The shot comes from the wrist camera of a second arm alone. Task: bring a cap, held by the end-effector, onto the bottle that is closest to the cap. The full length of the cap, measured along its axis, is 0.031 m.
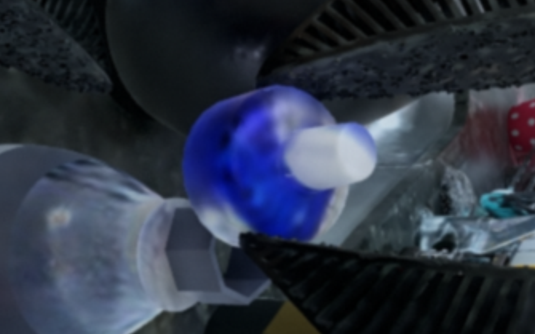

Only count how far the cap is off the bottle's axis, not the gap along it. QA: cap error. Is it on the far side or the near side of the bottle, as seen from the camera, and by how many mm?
Near side, 10 mm
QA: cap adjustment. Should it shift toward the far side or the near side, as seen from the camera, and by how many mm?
Far side, 10 mm
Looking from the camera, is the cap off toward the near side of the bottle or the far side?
Near side
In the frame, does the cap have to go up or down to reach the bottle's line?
It has to go down in the frame.
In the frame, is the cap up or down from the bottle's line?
It's up from the line in the frame.
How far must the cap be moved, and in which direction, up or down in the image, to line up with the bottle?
15 mm down
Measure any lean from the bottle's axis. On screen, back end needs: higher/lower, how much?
Lower, 3.8°
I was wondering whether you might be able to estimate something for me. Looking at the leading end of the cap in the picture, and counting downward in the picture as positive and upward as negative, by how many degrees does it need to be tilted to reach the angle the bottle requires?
-3.8°
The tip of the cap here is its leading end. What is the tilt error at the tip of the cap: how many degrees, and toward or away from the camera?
15.3° away from the camera
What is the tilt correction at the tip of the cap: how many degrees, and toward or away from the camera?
15.3° toward the camera
